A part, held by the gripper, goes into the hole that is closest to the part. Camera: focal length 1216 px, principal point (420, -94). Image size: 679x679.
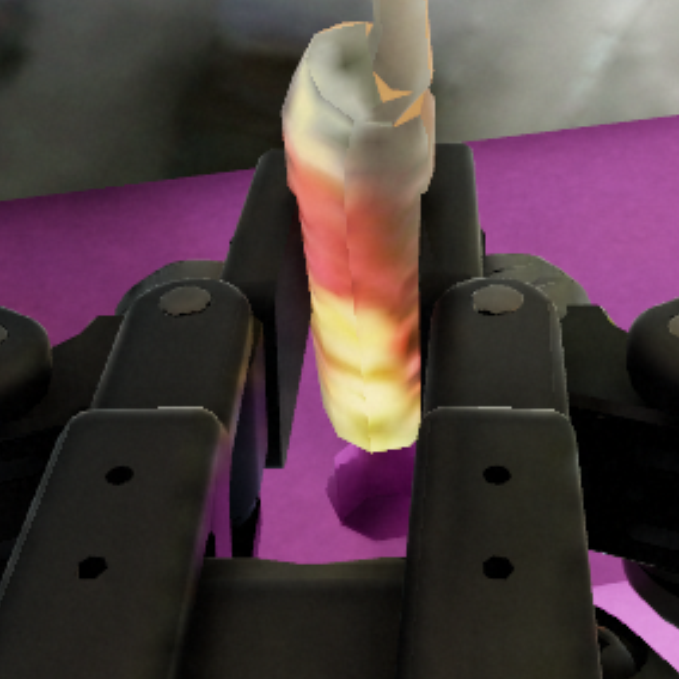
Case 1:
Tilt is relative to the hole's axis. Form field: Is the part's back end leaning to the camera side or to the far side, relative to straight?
The back end leans 8.4° to the camera side.
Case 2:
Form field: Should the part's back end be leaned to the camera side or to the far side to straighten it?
The back end should be leaned 8.4° to the far side.
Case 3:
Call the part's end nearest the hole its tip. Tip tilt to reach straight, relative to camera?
8.4° toward the camera.
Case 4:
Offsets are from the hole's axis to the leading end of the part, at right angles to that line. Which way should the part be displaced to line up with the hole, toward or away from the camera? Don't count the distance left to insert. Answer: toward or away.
away
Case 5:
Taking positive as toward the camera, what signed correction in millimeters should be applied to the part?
-2 mm
